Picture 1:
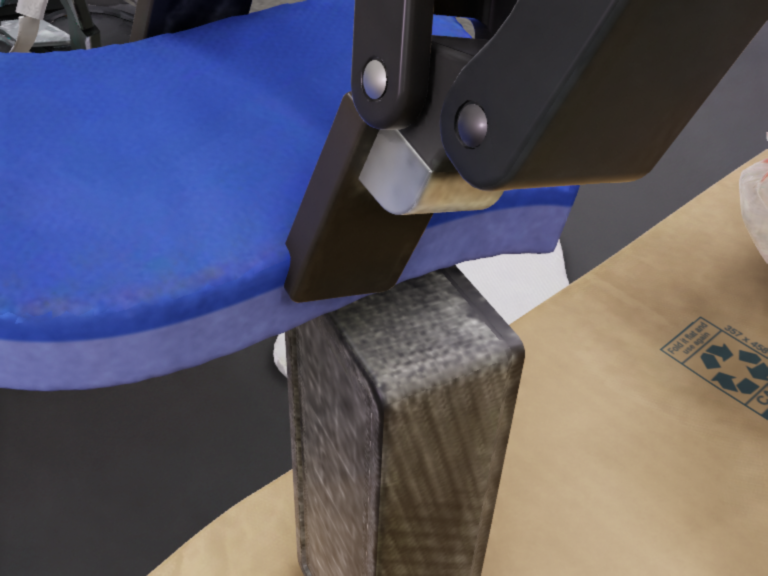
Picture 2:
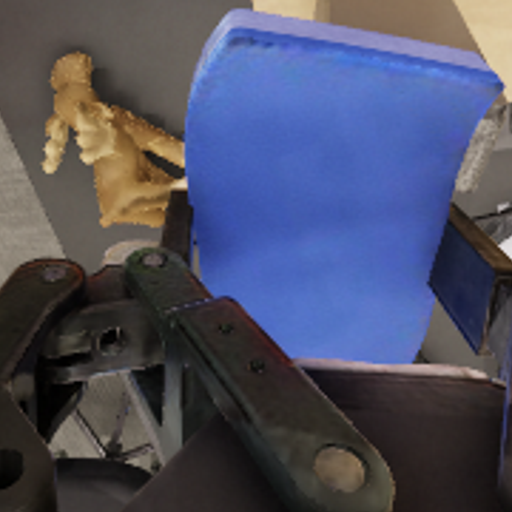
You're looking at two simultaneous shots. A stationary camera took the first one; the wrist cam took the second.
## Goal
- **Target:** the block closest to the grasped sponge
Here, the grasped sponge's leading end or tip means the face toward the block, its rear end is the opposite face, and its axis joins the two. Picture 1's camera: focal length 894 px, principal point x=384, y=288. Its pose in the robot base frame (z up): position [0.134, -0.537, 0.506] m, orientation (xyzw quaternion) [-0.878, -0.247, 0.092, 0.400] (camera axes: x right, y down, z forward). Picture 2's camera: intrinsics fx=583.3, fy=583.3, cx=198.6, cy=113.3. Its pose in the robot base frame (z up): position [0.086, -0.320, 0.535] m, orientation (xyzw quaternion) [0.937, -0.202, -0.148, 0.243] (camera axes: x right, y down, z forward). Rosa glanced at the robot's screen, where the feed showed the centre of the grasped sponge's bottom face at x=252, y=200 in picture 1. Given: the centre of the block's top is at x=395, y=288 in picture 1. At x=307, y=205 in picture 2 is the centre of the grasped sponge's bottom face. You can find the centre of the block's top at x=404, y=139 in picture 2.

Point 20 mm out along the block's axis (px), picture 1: x=400, y=206
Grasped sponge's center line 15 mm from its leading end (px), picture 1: x=257, y=140
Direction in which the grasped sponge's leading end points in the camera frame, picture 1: [-0.17, 0.68, 0.71]
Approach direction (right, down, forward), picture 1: [-0.04, 0.75, 0.66]
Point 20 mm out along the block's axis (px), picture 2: x=414, y=182
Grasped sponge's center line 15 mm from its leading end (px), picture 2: x=314, y=239
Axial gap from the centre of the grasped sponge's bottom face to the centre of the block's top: 11.9 mm
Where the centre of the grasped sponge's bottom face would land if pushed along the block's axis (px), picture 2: x=308, y=180
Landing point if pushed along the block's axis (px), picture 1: x=255, y=246
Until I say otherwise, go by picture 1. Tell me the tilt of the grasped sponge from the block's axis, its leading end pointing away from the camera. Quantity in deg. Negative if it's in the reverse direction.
+5
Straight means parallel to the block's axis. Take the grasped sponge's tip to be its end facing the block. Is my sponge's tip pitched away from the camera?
Yes.
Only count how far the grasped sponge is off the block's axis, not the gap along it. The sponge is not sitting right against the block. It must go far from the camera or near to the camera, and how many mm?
Near to the camera, by 13.4 mm.
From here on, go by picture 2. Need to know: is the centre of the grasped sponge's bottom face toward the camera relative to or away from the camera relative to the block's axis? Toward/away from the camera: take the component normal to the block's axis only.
Away
